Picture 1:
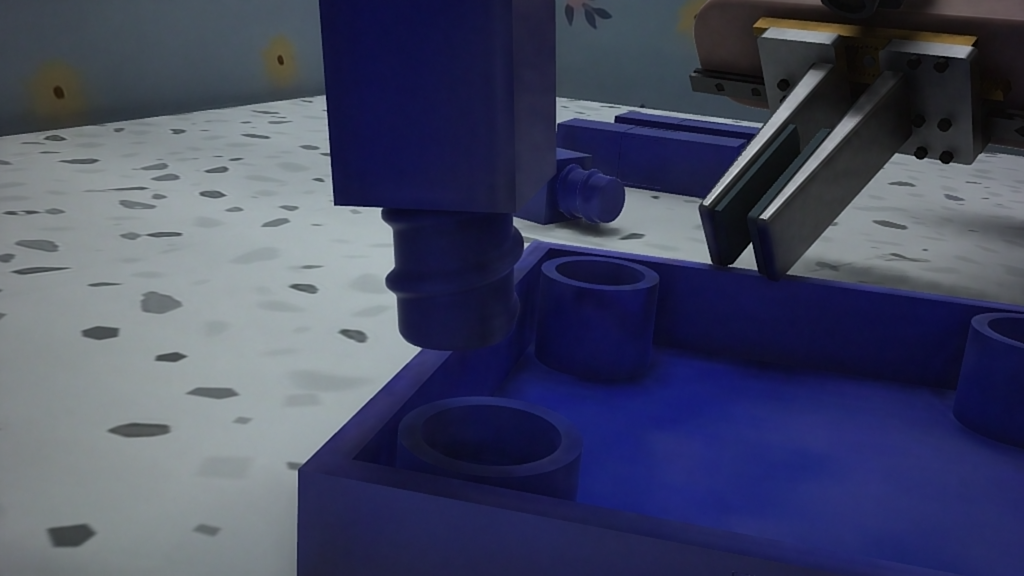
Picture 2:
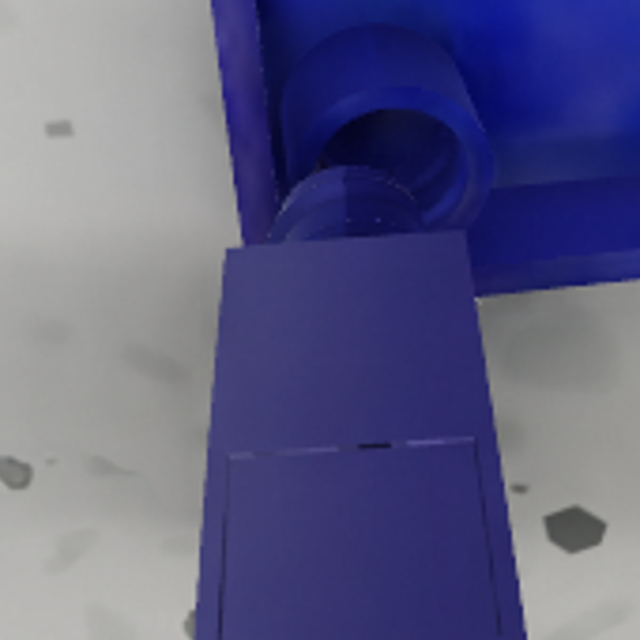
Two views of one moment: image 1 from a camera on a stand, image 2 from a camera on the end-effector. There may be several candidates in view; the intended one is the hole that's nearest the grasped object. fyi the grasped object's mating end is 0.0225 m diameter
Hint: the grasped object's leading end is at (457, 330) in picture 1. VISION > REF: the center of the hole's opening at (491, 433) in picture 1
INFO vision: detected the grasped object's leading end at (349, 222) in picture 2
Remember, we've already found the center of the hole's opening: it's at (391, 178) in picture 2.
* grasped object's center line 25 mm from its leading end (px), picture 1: (452, 191)
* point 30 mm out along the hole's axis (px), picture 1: (502, 270)
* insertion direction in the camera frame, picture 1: [-0.07, 0.95, 0.29]
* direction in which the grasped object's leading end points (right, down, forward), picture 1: [0.02, 0.95, 0.31]
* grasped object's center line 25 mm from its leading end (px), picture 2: (353, 329)
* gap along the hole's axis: 16.9 mm
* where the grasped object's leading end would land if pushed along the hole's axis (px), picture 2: (339, 167)
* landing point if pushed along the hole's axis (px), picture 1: (452, 419)
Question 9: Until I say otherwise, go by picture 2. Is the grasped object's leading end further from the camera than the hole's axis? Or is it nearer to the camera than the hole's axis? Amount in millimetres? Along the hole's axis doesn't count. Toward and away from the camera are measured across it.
4.1 mm nearer
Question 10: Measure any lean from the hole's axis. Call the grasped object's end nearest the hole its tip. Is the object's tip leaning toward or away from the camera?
It's leaning toward the camera.
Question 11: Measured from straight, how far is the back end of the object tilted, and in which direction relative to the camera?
2°, away from the camera
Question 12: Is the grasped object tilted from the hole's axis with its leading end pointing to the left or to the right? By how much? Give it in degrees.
5° right
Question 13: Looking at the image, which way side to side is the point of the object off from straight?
Right
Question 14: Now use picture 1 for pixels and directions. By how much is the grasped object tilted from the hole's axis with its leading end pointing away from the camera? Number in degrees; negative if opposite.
1
